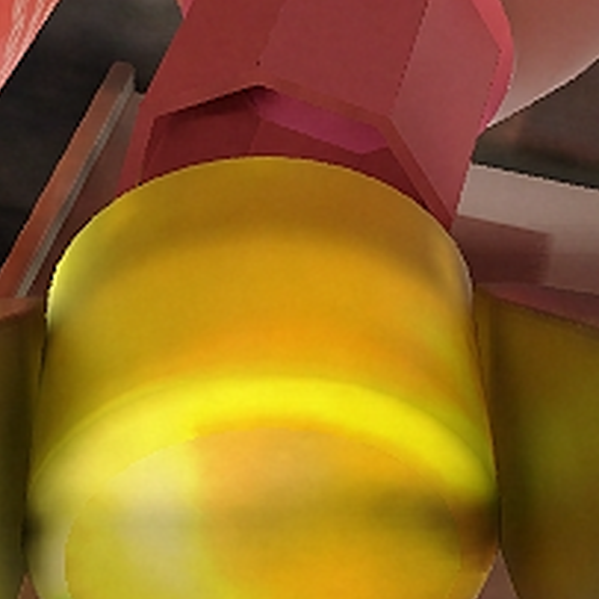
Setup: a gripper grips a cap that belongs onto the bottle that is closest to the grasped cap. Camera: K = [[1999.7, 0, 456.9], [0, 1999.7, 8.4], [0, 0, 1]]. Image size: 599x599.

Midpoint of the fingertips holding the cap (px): [282, 334]
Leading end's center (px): [262, 301]
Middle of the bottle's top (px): [280, 210]
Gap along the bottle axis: 0.005 m

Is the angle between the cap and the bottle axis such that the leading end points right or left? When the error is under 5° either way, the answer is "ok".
Left

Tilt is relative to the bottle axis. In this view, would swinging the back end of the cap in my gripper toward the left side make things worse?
No
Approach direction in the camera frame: [0.18, -0.57, 0.80]
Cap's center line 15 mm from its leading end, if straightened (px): [211, 439]
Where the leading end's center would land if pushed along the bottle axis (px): [279, 259]

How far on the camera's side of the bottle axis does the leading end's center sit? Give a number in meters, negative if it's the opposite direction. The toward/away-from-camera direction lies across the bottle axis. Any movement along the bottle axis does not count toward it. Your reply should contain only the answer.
-0.005

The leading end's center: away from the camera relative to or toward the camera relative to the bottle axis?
Away
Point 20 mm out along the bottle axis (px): [212, 388]
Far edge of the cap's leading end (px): [214, 438]
